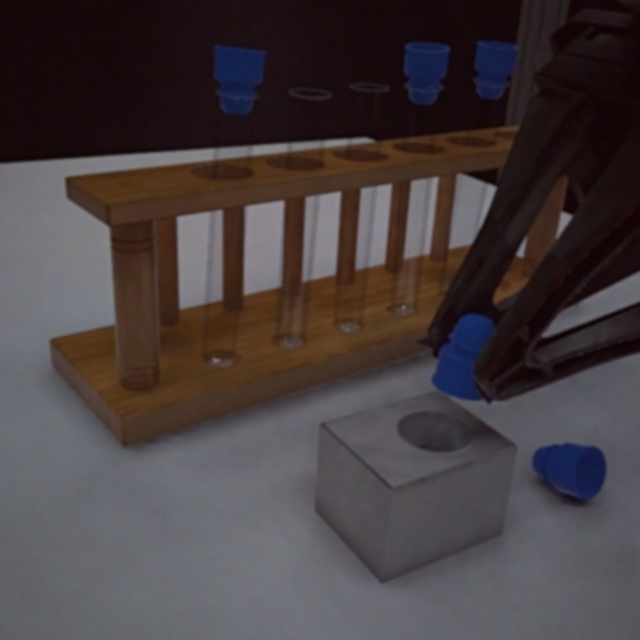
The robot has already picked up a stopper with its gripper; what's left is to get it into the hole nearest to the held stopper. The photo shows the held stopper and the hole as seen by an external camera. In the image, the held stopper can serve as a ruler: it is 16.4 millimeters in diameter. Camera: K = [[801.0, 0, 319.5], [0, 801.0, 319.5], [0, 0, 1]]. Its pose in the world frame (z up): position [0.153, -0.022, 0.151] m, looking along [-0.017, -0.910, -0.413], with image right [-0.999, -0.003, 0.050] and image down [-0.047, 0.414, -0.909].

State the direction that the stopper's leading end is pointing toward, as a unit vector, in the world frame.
[0.13, 0.06, -0.99]

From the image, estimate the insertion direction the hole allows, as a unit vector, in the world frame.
[0.00, 0.00, -1.00]

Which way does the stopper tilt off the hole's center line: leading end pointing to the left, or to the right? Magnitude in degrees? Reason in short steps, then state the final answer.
Leading end at [460, 386]
20 mm back along its center line: [479, 319]
If it were straight, that would be at [470, 319]
The difference has a component of 8.9 px to the right
At about 3.88 px/mm, that's 8.9 / 3.88 = 2.3 mm
Its upper end leans asin(2.3 / 20) = 7° that way, so its leading end points to the left
Answer: Left, 7 deg

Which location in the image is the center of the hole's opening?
[434, 430]

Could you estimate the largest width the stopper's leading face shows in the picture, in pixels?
61 px

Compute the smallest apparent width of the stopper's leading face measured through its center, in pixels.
24 px

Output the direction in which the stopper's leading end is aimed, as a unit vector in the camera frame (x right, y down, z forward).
[-0.18, 0.92, 0.35]

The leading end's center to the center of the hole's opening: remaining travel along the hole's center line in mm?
14.3 mm

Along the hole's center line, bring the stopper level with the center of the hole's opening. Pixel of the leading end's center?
[454, 431]
